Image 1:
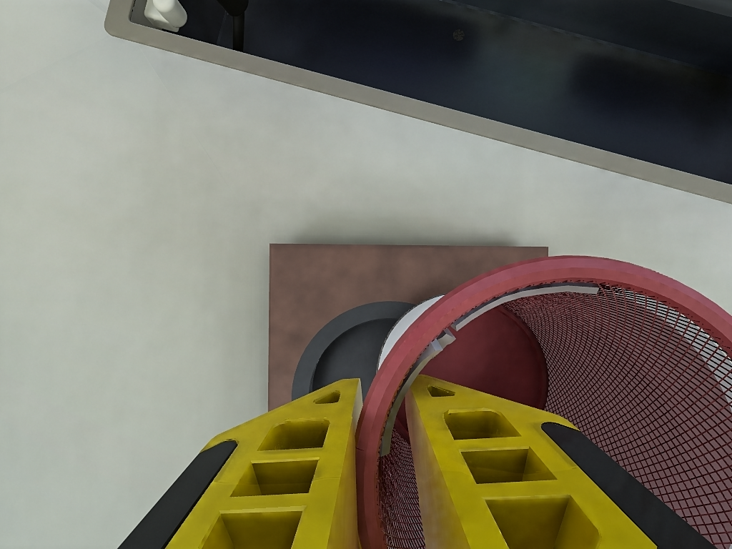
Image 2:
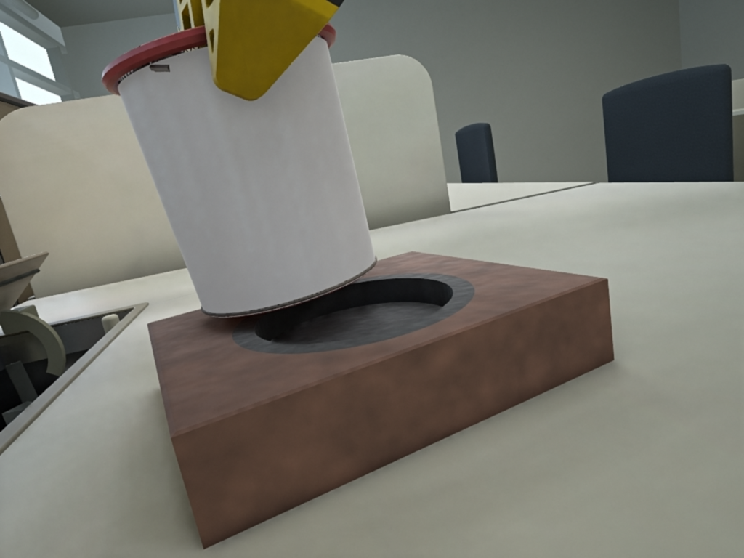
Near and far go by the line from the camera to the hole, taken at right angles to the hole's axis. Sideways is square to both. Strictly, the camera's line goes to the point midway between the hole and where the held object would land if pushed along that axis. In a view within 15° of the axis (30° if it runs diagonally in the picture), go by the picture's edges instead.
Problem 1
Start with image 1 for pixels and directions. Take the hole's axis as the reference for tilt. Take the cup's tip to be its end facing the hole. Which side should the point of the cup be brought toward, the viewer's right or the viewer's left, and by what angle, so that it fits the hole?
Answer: The viewer's right, 2°
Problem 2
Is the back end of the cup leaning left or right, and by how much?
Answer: Right, 2°
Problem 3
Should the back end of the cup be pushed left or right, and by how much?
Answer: Left, 2°
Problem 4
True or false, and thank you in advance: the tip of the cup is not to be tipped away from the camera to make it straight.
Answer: True
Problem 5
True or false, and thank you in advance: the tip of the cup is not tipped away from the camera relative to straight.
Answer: False
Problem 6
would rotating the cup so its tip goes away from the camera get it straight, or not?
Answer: no
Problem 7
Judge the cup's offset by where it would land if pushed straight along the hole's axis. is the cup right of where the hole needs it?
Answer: yes
